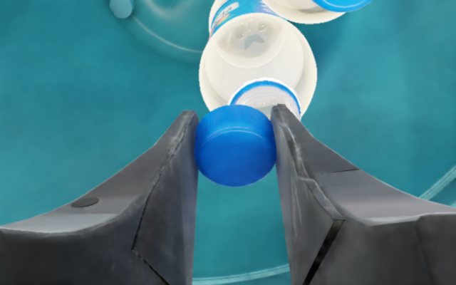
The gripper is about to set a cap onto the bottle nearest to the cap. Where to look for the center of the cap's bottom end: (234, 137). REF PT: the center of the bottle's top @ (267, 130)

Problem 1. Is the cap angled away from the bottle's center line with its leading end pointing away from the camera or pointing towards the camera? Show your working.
Leading end at (234, 137)
10 mm back along its center line: (235, 154)
If it were straight, that would be at (235, 151)
The difference has a component of 3.7 px away from the camera
At about 2.39 px/mm, that's 3.7 / 2.39 = 1.5 mm
Its rear end leans asin(1.5 / 10) = 9° that way, so its leading end points towards the camera
=> Towards
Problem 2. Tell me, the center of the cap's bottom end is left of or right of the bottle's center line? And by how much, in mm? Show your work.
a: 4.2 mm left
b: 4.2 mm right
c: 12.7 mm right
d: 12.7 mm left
Leading end at (234, 137), bottle at (267, 130)
Gap along the axis ≈ 4.0 mm
Pushed straight on, it lands at (234, 133)
Its miss has a component of 32.6 px left
Scale that way ≈ 2.56 px/mm
Offset = 32.6 / 2.56 = 12.7 mm
=> d
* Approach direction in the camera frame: [0.00, -0.48, 0.87]
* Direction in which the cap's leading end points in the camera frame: [-0.02, -0.61, 0.79]
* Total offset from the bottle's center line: 12.8 mm
